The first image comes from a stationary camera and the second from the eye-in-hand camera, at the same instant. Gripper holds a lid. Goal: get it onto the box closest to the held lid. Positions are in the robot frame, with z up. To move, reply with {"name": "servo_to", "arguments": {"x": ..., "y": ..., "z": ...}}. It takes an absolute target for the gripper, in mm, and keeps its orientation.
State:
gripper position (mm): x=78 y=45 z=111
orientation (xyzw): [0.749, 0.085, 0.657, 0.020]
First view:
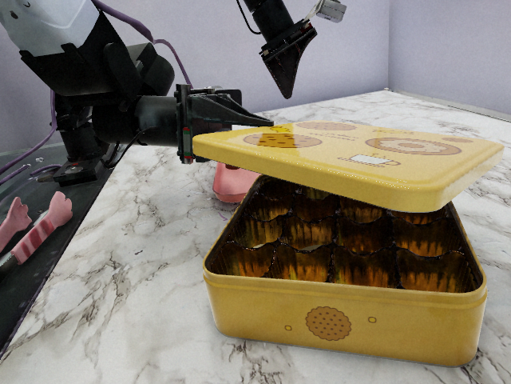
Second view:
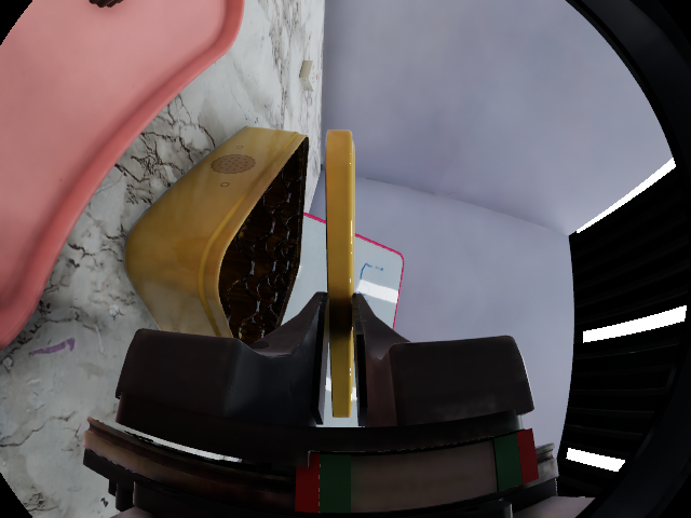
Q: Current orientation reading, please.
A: [0.749, 0.085, 0.657, 0.020]
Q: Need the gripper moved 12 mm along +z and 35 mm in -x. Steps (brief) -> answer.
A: Now at x=78 y=45 z=111
Move by x=-35 y=0 z=12
x: 78 - 35 = 43
y: 45 + 0 = 45
z: 111 + 12 = 123
Answer: {"name": "servo_to", "arguments": {"x": 43, "y": 45, "z": 123}}
